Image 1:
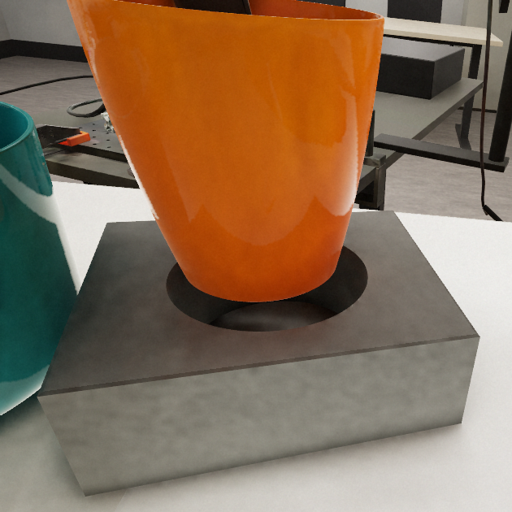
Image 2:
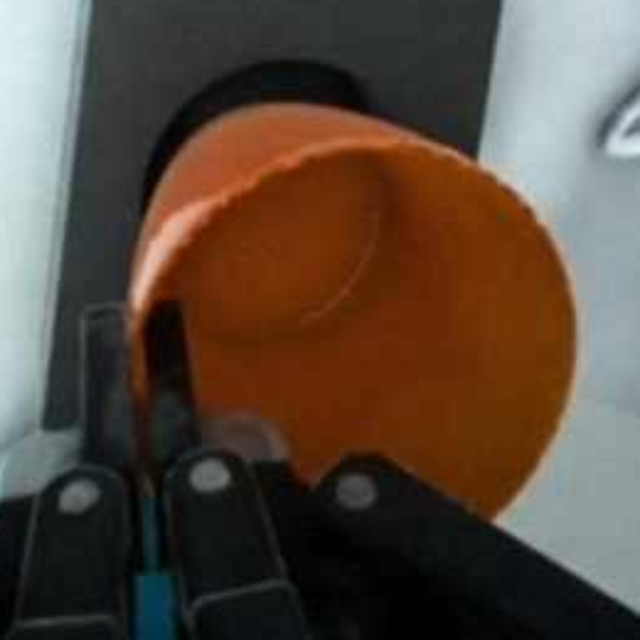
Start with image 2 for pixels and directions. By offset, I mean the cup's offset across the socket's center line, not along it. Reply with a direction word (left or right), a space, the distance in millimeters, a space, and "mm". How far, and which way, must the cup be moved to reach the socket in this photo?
right 4.8 mm
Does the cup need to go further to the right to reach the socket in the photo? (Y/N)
Y
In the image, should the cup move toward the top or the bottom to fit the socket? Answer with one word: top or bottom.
top
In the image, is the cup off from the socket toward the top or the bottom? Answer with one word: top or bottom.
bottom
